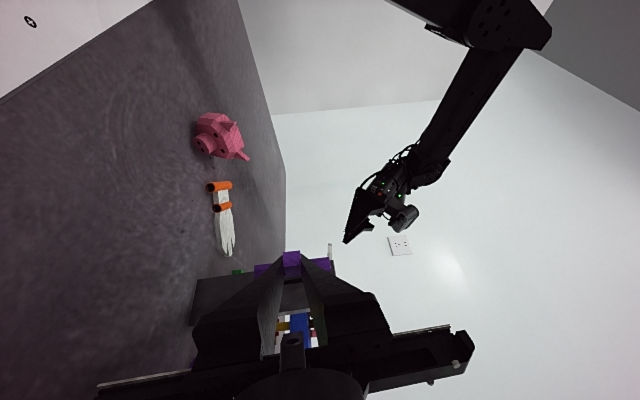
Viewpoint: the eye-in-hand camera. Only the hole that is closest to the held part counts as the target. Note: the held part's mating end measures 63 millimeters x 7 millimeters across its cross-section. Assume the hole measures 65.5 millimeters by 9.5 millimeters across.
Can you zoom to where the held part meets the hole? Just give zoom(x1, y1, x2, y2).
zoom(260, 210, 370, 320)
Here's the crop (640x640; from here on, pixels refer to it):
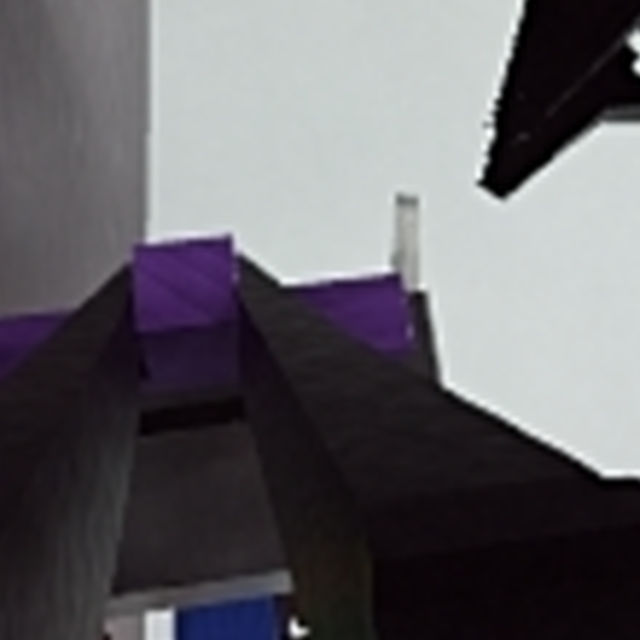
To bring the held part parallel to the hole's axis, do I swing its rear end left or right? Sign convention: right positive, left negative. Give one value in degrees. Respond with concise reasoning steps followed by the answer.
Leading end at [202, 406]
50 mm back along its center line: [193, 339]
If it were straight, that would be at [154, 337]
The difference has a component of 39.2 px right
At about 6.33 px/mm, that's 39.2 / 6.33 = 6.2 mm
Its rear end leans asin(6.2 / 50) = 7° that way, so its leading end points left
=> -7
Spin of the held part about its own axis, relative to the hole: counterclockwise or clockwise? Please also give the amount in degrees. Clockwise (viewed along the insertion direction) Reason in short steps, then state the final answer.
Across its leading end, its midline runs from [44, 426] to [354, 386]
Matched to the hole, that would run from [44, 425] to [355, 388]
So it's rolled about 0°
=> 0°
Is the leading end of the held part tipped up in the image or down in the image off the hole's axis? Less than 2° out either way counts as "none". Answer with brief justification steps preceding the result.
Leading end at [202, 406]
50 mm back along its center line: [193, 339]
If it were straight, that would be at [154, 337]
The difference has a component of 1.3 px down in the image
At about 6.55 px/mm, that's 1.3 / 6.55 = 0.2 mm
Its rear end leans asin(0.2 / 50) = 0° that way
=> none
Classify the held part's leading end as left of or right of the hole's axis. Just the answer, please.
Right
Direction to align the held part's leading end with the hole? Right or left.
Left
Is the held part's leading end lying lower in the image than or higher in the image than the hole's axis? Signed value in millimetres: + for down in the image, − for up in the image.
1.5
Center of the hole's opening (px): [170, 407]
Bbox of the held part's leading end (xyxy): [44, 377, 356, 436]
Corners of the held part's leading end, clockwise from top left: [44, 416], [353, 377], [356, 396], [44, 436]
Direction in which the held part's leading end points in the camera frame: [-0.08, 0.54, 0.83]
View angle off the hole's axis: 16°
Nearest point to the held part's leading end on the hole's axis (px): [163, 398]
